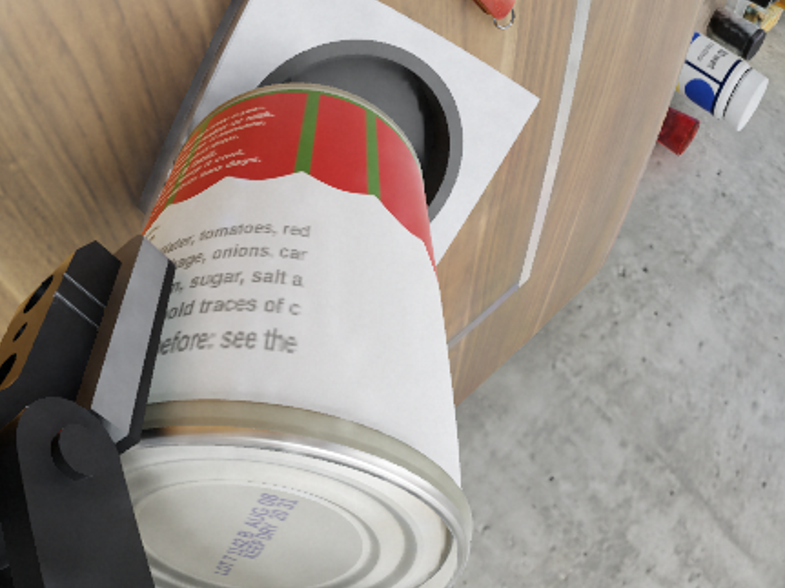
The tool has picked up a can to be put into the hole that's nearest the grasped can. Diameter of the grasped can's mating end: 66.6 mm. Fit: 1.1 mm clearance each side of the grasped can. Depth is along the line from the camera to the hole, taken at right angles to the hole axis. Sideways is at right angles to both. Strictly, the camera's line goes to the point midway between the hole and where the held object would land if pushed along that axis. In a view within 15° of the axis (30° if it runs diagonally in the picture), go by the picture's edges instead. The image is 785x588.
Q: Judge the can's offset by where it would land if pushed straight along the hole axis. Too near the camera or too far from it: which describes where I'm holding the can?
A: Too near the camera.
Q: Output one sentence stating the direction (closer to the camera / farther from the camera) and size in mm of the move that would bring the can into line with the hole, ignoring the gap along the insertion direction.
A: Move it 12 mm farther from the camera.
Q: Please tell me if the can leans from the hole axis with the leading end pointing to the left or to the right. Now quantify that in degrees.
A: 15.2° right
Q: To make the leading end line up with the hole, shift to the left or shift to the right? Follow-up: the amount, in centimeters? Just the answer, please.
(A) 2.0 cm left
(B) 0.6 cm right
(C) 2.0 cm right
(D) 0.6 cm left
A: C
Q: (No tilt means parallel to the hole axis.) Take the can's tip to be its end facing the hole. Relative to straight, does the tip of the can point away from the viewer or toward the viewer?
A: toward
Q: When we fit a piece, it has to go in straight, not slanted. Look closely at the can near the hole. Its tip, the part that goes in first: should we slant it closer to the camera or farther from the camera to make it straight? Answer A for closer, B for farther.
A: B
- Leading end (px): (298, 199)
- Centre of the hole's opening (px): (352, 156)
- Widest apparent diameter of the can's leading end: 250 px
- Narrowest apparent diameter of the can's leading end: 211 px
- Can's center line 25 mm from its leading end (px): (289, 255)
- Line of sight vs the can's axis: 31.9°
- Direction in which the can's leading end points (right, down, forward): [0.07, -0.70, 0.71]
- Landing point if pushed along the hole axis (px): (281, 153)
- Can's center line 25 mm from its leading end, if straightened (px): (312, 238)
